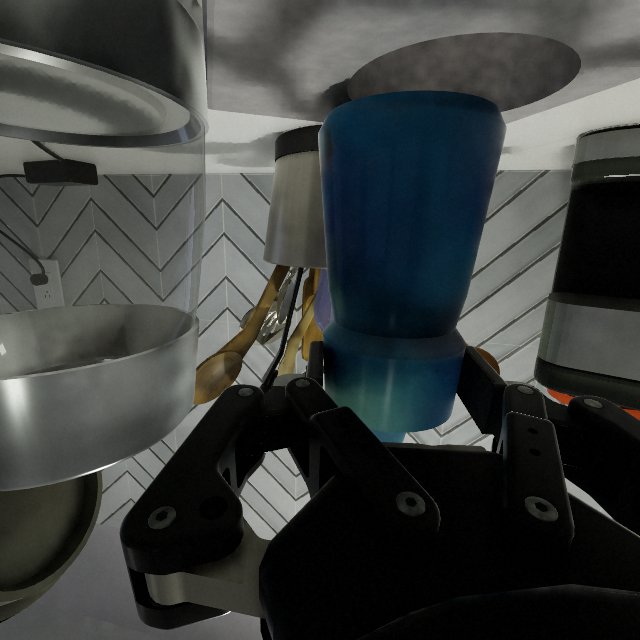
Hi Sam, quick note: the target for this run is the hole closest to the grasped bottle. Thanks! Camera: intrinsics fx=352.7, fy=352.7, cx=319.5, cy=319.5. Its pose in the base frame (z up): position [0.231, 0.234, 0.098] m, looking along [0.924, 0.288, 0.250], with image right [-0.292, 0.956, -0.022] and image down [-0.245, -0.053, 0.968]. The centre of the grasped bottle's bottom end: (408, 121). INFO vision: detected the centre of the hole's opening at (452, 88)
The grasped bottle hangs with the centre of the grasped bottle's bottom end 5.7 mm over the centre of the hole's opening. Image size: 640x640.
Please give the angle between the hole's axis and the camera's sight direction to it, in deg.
72
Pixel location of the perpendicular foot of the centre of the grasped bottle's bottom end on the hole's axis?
(450, 107)
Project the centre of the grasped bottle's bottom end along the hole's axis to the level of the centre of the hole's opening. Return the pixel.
(409, 105)
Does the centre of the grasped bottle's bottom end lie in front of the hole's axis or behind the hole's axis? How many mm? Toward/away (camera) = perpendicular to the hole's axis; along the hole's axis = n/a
15.0 mm behind
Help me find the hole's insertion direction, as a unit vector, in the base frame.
[0.00, 0.00, -1.00]
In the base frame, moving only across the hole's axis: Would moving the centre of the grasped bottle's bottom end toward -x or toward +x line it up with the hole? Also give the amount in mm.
20.6 mm -x
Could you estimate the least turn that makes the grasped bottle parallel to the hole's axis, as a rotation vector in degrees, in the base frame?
[0, 0, 0]
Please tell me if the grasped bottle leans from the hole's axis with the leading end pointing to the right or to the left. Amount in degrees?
0 deg
